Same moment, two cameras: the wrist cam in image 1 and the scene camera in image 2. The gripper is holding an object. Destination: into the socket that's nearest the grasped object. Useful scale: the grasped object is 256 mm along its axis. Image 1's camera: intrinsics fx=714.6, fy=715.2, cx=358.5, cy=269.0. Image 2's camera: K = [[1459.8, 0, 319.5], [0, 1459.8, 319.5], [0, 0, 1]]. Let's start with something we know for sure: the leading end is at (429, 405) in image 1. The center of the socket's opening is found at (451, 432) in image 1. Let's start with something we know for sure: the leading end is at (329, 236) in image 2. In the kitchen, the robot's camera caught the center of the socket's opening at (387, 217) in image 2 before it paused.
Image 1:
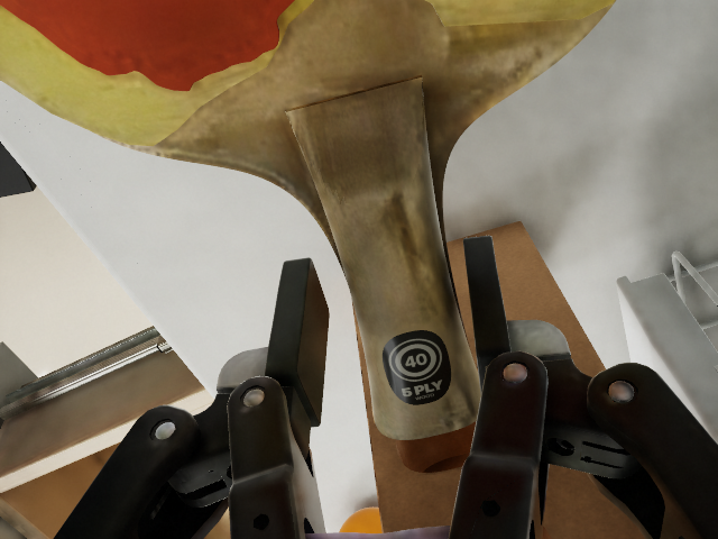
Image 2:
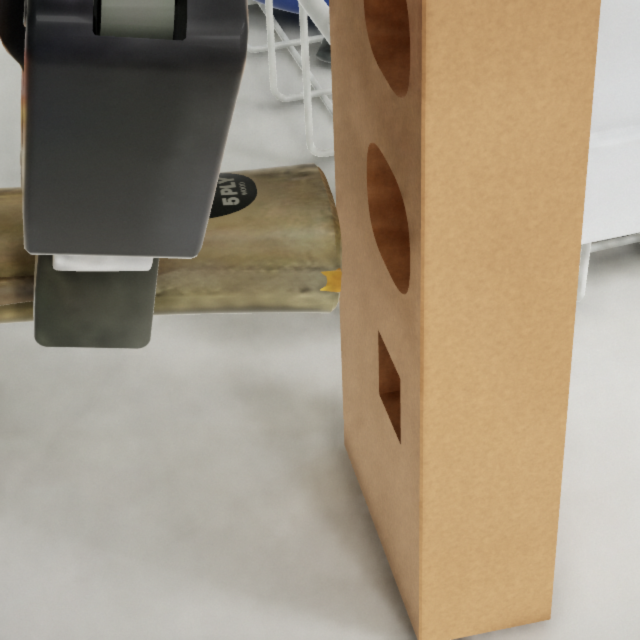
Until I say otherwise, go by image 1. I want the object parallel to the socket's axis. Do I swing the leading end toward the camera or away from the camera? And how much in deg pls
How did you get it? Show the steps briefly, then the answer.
If it were straight, the object would be seen about 46° from end-on
It's seen about 41° from end-on
Its back end leans 46 - 41 = 5° toward the camera, so its leading end points away from the camera
Answer: 5 degrees toward
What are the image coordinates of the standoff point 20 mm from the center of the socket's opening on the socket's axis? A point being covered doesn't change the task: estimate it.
(437, 385)
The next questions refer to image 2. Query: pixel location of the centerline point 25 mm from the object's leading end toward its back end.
(209, 241)
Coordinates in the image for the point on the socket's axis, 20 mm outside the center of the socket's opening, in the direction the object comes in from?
(294, 231)
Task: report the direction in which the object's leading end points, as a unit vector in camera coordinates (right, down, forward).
[0.99, -0.05, 0.14]
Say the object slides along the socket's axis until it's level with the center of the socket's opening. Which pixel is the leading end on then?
(392, 227)
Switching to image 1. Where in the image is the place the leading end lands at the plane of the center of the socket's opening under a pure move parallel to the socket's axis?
(439, 435)
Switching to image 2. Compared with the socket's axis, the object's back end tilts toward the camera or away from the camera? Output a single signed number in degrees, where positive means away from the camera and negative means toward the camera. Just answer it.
1
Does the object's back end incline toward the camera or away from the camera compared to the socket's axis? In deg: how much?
1 degree away
